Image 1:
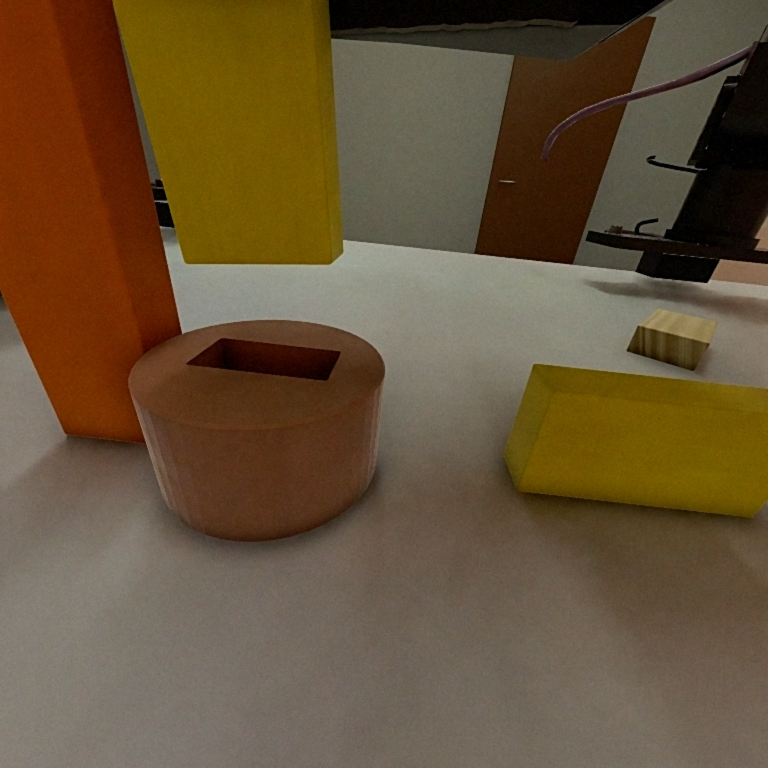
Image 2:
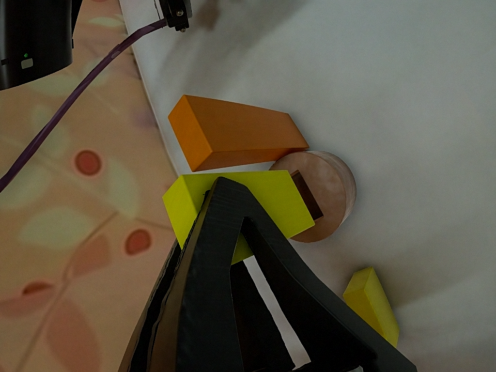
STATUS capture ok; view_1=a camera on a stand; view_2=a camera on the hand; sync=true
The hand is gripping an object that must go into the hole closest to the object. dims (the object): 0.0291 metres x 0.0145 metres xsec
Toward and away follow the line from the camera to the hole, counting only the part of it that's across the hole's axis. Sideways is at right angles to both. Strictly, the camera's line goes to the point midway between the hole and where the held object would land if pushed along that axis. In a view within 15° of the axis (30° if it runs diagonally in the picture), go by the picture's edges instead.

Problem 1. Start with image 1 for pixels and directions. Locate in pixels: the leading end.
(270, 259)

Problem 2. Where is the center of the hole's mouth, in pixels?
(269, 357)

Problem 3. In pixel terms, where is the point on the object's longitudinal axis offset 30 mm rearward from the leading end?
(240, 70)

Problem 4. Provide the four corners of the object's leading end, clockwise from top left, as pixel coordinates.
(183, 264), (219, 253), (344, 254), (332, 265)

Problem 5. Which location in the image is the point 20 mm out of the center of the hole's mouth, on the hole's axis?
(262, 265)

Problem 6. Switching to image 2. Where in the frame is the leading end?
(290, 203)

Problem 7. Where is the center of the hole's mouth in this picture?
(300, 199)

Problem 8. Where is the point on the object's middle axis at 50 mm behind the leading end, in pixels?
(210, 223)

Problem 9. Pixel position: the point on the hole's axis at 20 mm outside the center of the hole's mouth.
(283, 207)

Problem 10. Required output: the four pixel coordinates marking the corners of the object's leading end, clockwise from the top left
(266, 184), (287, 169), (316, 224), (292, 236)

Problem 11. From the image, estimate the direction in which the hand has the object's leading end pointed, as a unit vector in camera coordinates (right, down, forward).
[0.64, -0.07, 0.76]

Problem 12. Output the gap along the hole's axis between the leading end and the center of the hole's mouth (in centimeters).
2.1 cm

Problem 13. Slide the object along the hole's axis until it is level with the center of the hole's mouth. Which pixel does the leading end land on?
(307, 195)

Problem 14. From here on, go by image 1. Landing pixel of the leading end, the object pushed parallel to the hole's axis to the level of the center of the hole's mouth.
(276, 349)

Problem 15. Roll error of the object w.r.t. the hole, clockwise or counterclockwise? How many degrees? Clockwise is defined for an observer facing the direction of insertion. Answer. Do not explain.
Counterclockwise, 1°

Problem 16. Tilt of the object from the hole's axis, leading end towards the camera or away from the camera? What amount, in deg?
Towards, 2°

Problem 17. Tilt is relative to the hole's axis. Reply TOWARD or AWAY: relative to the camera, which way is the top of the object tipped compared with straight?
AWAY

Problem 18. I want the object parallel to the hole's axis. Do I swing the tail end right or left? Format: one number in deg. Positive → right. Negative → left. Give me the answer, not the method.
5

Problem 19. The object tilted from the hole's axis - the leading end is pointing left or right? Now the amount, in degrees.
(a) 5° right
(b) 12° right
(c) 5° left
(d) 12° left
a

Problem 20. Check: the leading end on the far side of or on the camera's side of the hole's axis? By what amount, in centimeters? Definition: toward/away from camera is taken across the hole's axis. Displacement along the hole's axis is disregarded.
Far side, 0.4 cm

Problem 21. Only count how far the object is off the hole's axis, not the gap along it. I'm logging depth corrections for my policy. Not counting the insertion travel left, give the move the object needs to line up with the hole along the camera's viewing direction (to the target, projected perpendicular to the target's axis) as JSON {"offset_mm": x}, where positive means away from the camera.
{"offset_mm": -4}

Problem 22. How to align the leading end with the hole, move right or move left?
Left

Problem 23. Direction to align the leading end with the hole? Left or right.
Left

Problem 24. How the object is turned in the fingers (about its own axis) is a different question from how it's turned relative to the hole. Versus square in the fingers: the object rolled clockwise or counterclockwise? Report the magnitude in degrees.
Clockwise, 6°

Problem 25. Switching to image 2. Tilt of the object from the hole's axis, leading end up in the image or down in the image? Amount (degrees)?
Down, 5°

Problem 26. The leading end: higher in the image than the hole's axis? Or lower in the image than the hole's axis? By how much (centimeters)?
0.0 cm
